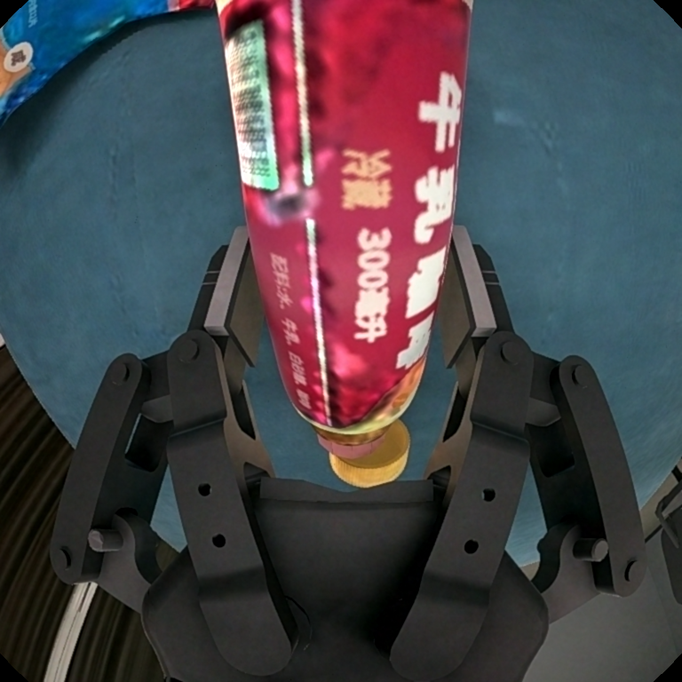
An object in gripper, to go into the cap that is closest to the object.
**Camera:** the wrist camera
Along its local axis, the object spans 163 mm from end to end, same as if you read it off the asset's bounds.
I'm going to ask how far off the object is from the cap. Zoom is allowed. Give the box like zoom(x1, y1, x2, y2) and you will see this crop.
zoom(210, 160, 540, 490)
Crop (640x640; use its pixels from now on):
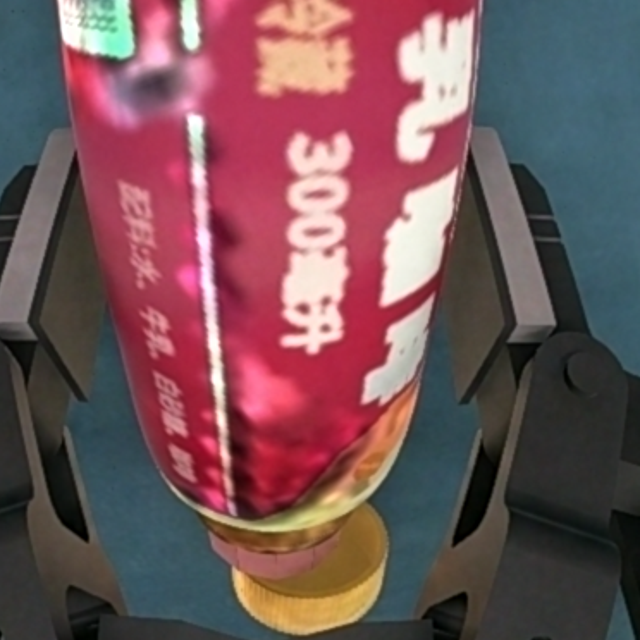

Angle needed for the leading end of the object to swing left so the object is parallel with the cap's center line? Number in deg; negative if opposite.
-1

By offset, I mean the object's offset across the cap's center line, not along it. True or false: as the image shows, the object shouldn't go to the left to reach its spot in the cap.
True

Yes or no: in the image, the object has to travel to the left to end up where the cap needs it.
No

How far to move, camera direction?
1.6 mm toward the camera.

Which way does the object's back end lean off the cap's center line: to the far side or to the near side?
near side

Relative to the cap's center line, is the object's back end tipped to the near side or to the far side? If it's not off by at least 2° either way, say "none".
near side
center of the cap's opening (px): [309, 535]
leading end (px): [274, 519]
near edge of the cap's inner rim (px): [309, 592]
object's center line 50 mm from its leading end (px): [273, 365]
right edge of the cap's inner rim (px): [380, 535]
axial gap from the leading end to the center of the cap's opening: 4.0 mm
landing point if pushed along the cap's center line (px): [274, 530]
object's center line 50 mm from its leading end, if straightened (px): [271, 336]
